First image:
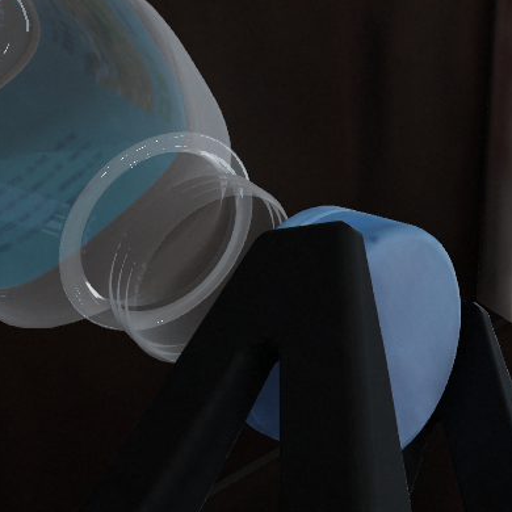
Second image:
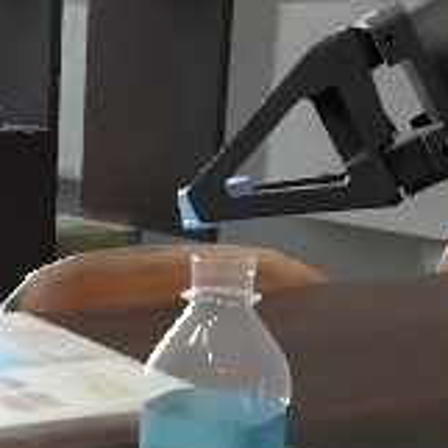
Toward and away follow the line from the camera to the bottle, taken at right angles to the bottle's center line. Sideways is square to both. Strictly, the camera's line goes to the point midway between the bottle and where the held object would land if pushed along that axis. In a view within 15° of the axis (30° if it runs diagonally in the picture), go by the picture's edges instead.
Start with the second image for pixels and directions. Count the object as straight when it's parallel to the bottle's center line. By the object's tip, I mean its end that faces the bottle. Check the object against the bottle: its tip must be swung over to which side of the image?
Left

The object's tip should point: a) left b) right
a

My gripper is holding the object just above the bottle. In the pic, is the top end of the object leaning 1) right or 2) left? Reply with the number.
2

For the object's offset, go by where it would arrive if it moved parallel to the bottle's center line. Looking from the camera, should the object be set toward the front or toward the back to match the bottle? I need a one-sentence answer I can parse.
It should be set toward the front.

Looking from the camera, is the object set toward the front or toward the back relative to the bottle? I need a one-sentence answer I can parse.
It is set toward the back.

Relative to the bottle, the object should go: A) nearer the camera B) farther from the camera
A

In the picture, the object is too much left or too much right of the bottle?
Too much left

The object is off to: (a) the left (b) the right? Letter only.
a

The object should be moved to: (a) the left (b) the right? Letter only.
b
